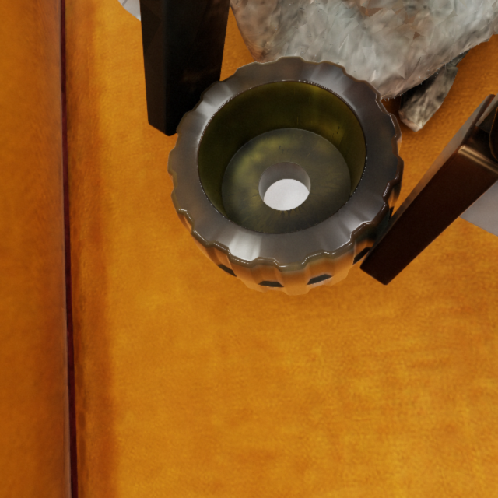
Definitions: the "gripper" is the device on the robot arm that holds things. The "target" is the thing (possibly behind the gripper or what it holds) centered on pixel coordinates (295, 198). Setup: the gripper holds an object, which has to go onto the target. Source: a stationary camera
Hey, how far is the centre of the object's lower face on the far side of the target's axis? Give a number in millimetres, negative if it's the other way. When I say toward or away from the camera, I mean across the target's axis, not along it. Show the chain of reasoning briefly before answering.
Leading end at [287, 201], target at [295, 198]
Gap along the axis ≈ 8.5 mm
Pushed straight on, it lands at [288, 209]
Its miss has a component of 10.9 px closer to the camera
Scale that way ≈ 2.7 px/mm
Offset = 10.9 / 2.7 = 4.0 mm
So: -4.0

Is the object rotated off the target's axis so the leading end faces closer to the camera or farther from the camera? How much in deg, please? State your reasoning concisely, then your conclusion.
If it were straight, the object would be seen about 20° from end-on
It's seen about 22° from end-on
Its top leans 22 - 20 = 2° farther from the camera, so its leading end points closer to the camera
So: 2° closer

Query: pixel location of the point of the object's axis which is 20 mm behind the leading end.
[282, 174]

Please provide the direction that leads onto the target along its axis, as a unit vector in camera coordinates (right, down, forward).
[0.15, 0.21, 0.97]
